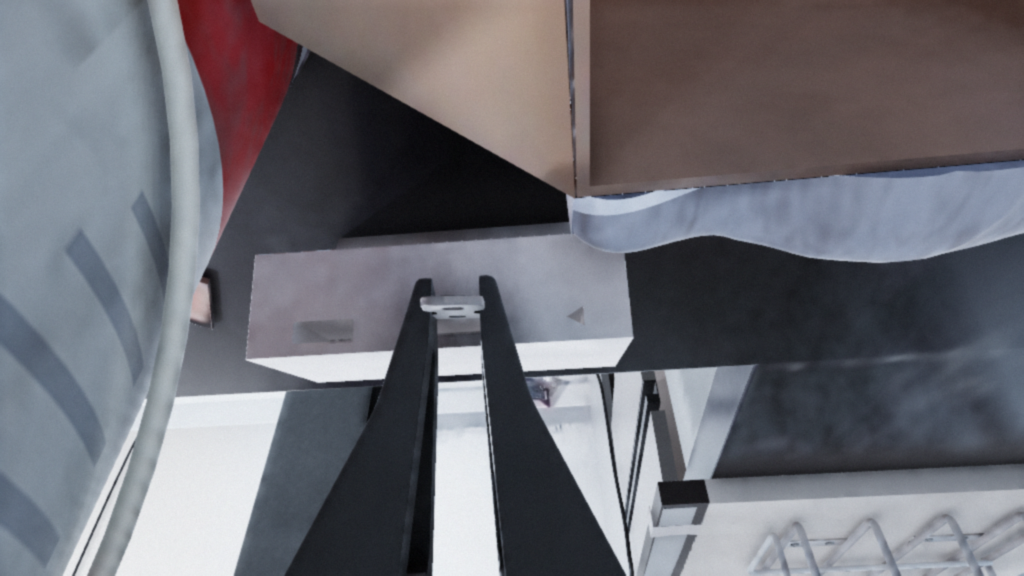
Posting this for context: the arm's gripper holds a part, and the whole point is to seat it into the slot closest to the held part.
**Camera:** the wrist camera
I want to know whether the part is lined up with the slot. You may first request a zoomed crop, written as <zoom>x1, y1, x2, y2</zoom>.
<zoom>370, 190, 540, 360</zoom>
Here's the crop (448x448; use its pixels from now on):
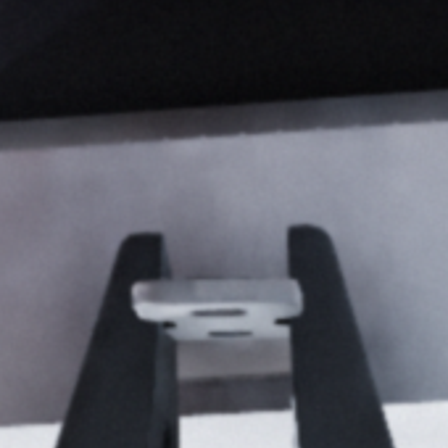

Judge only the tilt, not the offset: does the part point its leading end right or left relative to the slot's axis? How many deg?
left, 7.7°

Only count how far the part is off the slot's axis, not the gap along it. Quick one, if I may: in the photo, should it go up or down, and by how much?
Down, 1 mm

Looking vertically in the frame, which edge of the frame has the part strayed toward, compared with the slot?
The top edge

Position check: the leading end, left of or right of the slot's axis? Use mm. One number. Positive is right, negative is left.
3

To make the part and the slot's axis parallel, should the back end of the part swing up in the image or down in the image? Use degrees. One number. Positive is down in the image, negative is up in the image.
-9.8

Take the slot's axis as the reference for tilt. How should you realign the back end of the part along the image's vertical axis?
Tilt it up
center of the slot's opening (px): (207, 352)
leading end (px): (233, 329)
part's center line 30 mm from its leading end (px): (219, 301)
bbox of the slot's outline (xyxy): [125, 318, 291, 386]
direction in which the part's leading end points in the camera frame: [-0.06, 0.11, 0.99]

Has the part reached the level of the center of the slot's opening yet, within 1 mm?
no
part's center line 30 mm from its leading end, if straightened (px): (165, 232)
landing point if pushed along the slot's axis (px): (241, 341)
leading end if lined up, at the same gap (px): (198, 340)
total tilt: 12.5°
